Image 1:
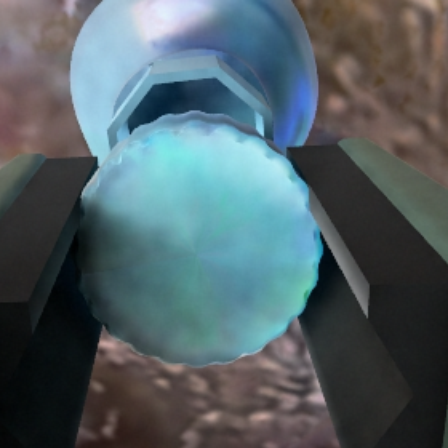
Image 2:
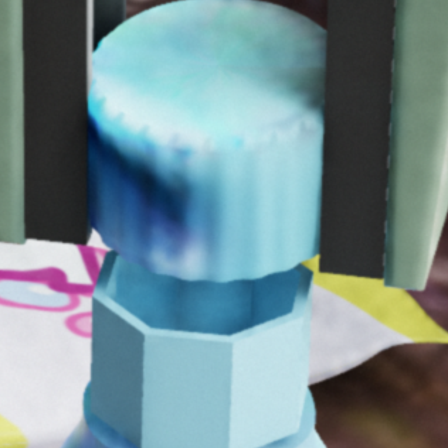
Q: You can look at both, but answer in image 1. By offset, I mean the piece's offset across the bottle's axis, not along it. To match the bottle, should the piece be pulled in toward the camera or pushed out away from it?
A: Pulled in
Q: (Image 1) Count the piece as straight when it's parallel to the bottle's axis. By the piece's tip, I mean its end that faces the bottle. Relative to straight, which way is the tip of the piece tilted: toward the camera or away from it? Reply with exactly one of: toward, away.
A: away
